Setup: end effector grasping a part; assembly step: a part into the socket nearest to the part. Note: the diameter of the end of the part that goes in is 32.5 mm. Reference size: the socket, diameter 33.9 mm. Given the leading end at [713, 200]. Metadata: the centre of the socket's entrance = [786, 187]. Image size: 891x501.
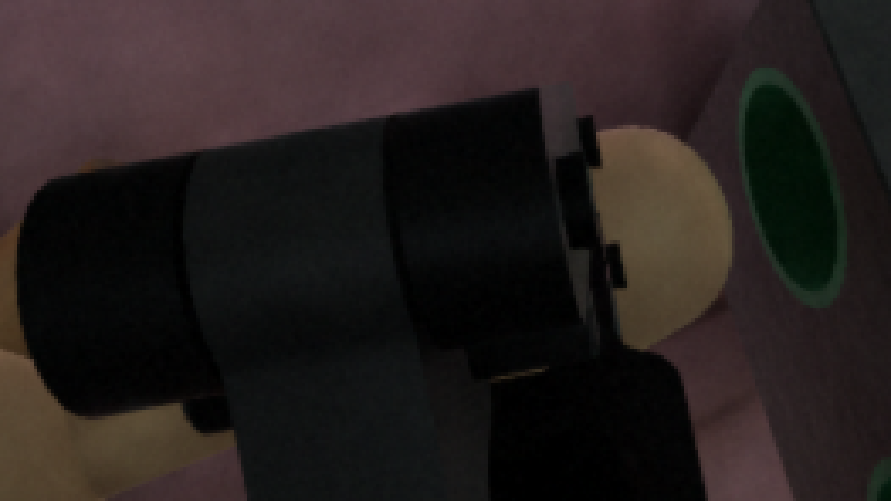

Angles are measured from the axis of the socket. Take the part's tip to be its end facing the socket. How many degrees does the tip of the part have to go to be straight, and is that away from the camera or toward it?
1.8°, toward the camera

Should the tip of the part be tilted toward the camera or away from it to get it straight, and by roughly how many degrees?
Toward the camera, 1.8°

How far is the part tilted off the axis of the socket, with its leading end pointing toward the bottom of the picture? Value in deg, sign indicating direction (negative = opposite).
-7.1

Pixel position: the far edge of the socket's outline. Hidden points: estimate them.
[751, 195]

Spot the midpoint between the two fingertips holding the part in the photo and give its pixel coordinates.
[534, 275]

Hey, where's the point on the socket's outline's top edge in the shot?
[760, 84]

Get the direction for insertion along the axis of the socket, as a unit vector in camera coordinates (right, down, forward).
[0.94, -0.20, 0.27]

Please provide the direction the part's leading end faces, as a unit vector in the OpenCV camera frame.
[0.90, -0.32, 0.31]

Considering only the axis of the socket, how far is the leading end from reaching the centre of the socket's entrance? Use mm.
12.5 mm

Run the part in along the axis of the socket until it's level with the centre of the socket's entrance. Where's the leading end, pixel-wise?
[785, 183]
